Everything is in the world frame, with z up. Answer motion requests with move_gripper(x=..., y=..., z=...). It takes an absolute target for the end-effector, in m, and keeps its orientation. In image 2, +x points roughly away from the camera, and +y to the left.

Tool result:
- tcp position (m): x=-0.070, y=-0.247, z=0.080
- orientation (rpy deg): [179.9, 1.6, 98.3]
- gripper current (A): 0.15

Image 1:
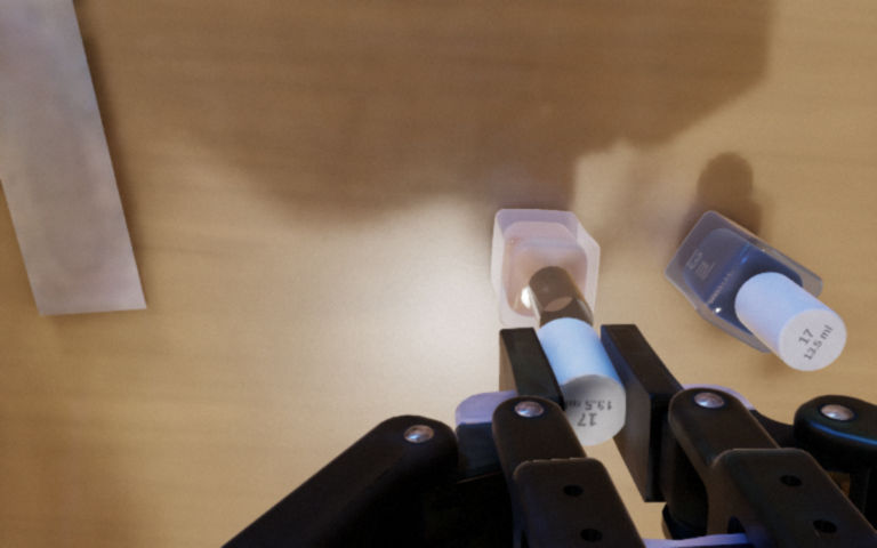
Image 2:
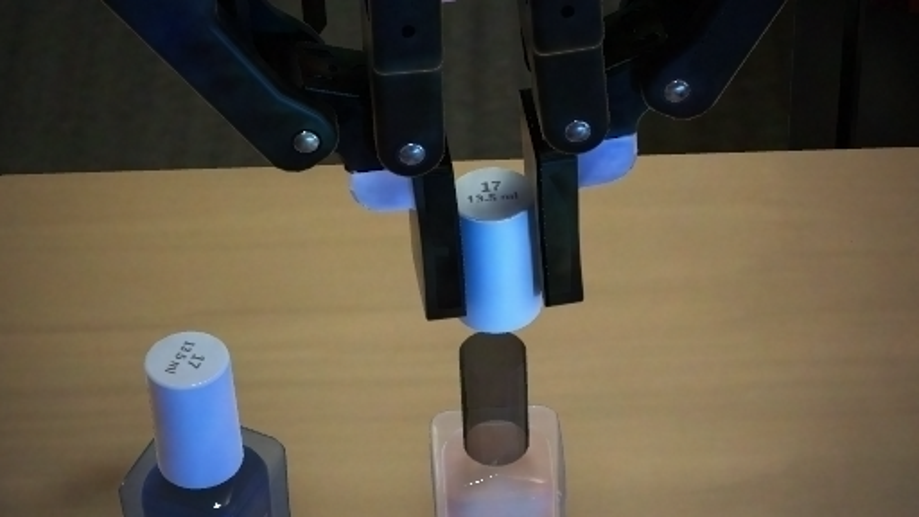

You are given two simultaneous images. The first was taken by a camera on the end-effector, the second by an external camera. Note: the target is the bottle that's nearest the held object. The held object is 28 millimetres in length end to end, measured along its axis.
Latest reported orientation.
[179.9, 1.6, 98.3]
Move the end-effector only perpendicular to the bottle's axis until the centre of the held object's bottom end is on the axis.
move_gripper(x=-0.074, y=-0.246, z=0.080)
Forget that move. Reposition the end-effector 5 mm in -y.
move_gripper(x=-0.070, y=-0.252, z=0.080)
